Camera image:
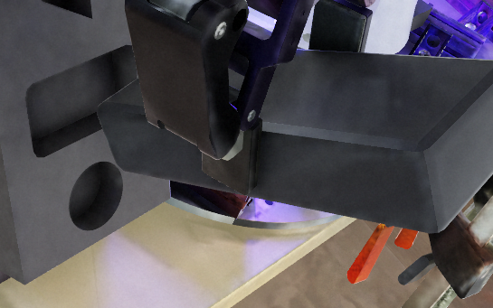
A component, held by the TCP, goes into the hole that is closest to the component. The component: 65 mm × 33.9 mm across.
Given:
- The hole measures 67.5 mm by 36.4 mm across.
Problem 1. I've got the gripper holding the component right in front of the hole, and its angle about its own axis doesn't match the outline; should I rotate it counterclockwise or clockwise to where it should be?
Rotate it 9° clockwise.
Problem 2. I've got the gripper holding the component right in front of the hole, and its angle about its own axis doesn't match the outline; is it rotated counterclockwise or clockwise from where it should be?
It's rotated 9° counterclockwise from where it should be.
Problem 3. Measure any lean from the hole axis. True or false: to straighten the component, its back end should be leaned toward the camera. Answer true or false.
false
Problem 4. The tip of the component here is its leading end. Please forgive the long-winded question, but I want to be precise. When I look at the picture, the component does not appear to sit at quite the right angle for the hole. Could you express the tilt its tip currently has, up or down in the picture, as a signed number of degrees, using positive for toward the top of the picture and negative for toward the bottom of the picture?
-8°
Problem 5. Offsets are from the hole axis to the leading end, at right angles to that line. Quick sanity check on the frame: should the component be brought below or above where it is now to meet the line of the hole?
Below
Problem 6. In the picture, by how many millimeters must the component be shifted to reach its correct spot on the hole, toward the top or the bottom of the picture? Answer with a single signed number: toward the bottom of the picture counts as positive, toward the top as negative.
+8.3 mm
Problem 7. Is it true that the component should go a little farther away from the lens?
No
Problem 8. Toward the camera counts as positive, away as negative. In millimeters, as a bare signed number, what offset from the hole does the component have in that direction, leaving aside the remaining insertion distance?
-7.4
